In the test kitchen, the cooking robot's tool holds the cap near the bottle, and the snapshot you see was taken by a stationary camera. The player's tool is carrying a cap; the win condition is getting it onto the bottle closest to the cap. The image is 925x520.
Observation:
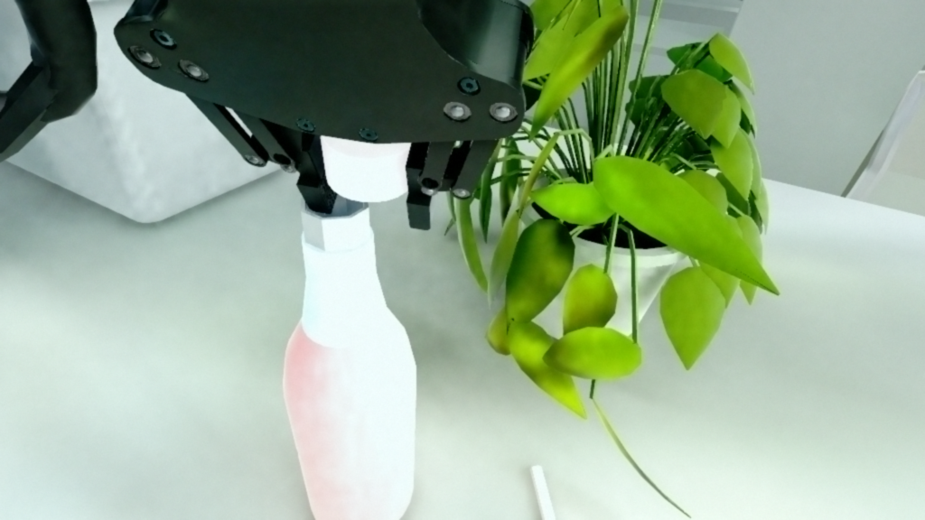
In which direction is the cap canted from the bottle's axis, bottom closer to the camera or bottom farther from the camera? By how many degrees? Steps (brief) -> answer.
Bottom at (371, 174)
10 mm back along its center line: (370, 149)
If it were straight, that would be at (370, 146)
The difference has a component of 2.2 px closer to the camera
At about 1.18 px/mm, that's 2.2 / 1.18 = 1.9 mm
Its top leans asin(1.9 / 10) = 11° that way, so its bottom points farther from the camera
Answer: Farther, 11°

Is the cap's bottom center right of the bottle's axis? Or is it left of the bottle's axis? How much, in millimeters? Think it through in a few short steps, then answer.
Bottom at (371, 174), bottle at (334, 202)
Gap along the axis ≈ 11.6 mm
Pushed straight on, it lands at (372, 204)
Its miss has a component of 37.7 px right
Scale that way ≈ 2.87 px/mm
Offset = 37.7 / 2.87 = 13.1 mm
Answer: Right, 13.1 mm
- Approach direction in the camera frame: [-0.08, 0.81, 0.58]
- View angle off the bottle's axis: 62°
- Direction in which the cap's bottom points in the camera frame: [-0.10, 0.69, 0.72]
